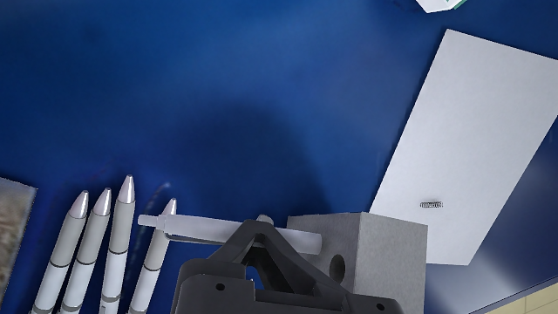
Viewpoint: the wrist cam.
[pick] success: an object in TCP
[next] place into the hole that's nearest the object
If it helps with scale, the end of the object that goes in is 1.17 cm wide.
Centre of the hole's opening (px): [336, 269]
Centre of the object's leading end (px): [318, 244]
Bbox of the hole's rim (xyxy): [329, 254, 345, 285]
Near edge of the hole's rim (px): [345, 271]
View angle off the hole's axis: 59°
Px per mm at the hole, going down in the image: 2.1
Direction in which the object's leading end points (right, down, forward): [0.97, 0.17, 0.19]
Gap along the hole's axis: 2 mm
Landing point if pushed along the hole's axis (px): [321, 244]
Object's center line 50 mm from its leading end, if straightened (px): [232, 230]
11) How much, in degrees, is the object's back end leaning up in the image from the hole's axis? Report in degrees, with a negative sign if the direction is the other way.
-1
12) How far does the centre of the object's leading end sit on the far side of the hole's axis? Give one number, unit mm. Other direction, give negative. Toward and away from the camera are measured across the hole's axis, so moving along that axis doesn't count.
19
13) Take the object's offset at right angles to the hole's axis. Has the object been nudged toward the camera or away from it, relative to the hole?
Away from it
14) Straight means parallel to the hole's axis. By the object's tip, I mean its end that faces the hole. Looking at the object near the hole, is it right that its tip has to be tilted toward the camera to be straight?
No
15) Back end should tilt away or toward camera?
toward
